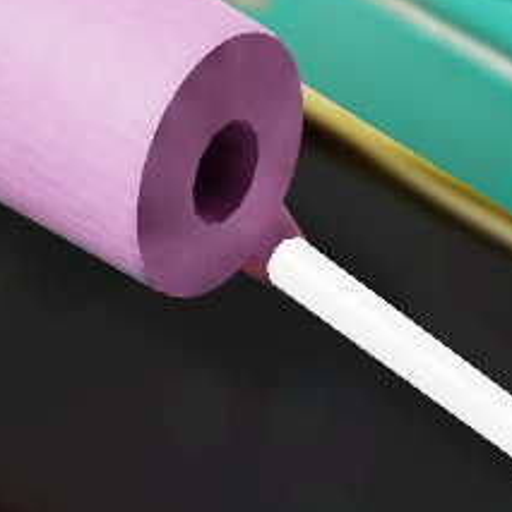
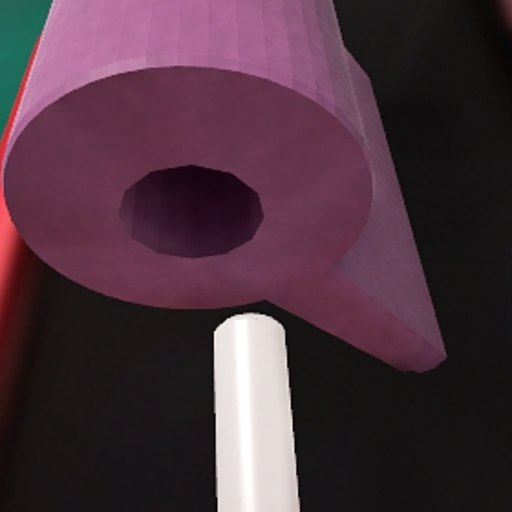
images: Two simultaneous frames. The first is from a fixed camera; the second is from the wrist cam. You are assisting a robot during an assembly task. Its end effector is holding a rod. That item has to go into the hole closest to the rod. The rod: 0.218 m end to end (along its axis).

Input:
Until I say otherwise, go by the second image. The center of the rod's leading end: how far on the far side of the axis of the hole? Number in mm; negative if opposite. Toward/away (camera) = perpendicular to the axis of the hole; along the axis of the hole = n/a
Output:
7.3

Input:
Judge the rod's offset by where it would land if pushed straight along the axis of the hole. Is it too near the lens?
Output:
No

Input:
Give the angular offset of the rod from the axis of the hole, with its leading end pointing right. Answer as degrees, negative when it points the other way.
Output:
-0.8

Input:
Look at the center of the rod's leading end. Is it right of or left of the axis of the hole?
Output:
right

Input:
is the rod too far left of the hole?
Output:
no

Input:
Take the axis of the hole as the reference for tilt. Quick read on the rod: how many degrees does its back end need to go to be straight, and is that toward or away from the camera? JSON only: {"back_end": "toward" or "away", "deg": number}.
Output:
{"back_end": "toward", "deg": 9.3}

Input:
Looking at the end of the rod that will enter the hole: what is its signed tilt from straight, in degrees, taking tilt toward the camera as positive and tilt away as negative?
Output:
9.3°

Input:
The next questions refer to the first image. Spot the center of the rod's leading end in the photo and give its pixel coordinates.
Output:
(279, 255)

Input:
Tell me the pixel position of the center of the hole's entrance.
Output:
(227, 173)

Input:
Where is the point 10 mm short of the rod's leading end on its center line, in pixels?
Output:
(376, 327)

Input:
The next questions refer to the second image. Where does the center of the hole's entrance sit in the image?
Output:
(191, 216)

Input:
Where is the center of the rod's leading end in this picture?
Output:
(248, 322)

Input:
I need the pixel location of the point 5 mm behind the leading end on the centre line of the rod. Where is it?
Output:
(252, 398)

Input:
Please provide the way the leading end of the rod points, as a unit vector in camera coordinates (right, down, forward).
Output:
[-0.04, -0.86, 0.50]

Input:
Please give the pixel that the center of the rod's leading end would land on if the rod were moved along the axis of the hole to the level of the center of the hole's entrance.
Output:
(246, 282)

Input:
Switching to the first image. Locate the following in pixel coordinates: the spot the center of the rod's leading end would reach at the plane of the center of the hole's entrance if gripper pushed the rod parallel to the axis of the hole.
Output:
(246, 236)
